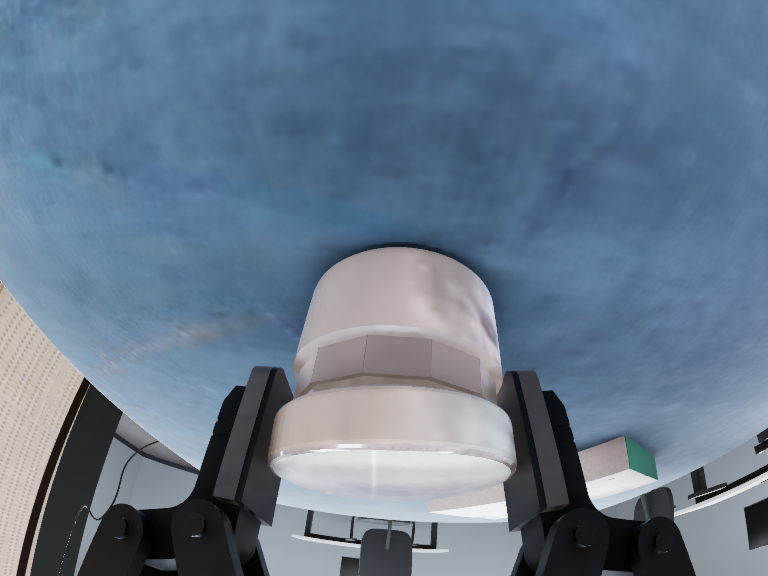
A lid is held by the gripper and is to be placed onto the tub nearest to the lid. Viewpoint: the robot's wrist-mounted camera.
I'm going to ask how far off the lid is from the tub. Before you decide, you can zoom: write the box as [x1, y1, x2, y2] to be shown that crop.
[230, 236, 570, 576]
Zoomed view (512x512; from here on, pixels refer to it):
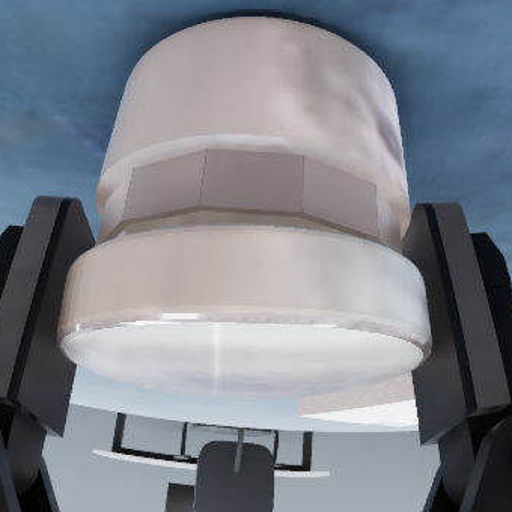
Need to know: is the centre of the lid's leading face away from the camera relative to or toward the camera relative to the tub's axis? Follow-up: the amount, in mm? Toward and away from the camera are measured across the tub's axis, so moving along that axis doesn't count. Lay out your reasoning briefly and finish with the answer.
Leading end at (245, 299), tub at (247, 279)
Gap along the axis ≈ 4.1 mm
Pushed straight on, it lands at (246, 277)
Its miss has a component of 1.6 px toward the camera
Scale that way ≈ 2.12 px/mm
Offset = 1.6 / 2.12 = 0.8 mm
=> toward, 0.8 mm
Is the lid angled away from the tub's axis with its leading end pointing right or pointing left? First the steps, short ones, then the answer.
Leading end at (245, 299)
10 mm back along its center line: (243, 357)
If it were straight, that would be at (240, 357)
The difference has a component of 3.4 px right
At about 6.35 px/mm, that's 3.4 / 6.35 = 0.5 mm
Its rear end leans asin(0.5 / 10) = 3° that way, so its leading end points left
=> left
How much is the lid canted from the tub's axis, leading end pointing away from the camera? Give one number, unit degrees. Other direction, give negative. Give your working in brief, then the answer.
If it were straight, the lid would be seen about 71° from end-on
It's seen about 71° from end-on
Its rear end leans 71 - 71 = 0°
=> 0
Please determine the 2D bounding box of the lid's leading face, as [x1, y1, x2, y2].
[68, 219, 423, 343]
